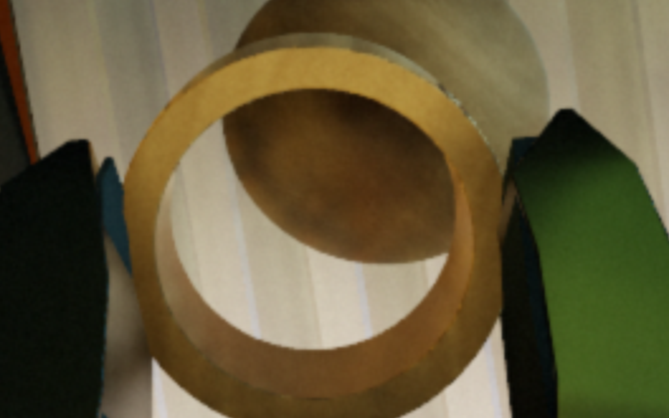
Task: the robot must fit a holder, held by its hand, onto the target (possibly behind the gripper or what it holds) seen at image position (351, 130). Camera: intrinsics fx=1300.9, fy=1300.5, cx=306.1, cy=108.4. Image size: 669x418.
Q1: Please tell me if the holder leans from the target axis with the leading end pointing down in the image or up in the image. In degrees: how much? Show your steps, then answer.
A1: Leading end at (313, 212)
10 mm back along its center line: (313, 233)
If it were straight, that would be at (292, 232)
The difference has a component of 0.3 px down in the image
At about 9.23 px/mm, that's 0.3 / 9.23 = 0.0 mm
Its tail end leans asin(0.0 / 10) = 0° that way
Answer: 0°

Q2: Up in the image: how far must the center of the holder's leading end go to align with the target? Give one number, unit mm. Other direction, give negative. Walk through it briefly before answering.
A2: Leading end at (313, 212), target at (351, 130)
Gap along the axis ≈ 4.6 mm
Pushed straight on, it lands at (321, 203)
Its miss has a component of 75.1 px down in the image
Scale that way ≈ 8.49 px/mm
Offset = 75.1 / 8.49 = 8.8 mm
Answer: +8.8

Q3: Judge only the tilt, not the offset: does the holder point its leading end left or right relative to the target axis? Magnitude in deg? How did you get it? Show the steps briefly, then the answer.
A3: Leading end at (313, 212)
10 mm back along its center line: (313, 233)
If it were straight, that would be at (292, 232)
The difference has a component of 20.9 px right
At about 9.22 px/mm, that's 20.9 / 9.22 = 2.3 mm
Its tail end leans asin(2.3 / 10) = 13° that way, so its leading end points left
Answer: left, 13°
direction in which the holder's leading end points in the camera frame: [0.00, -0.14, 0.99]
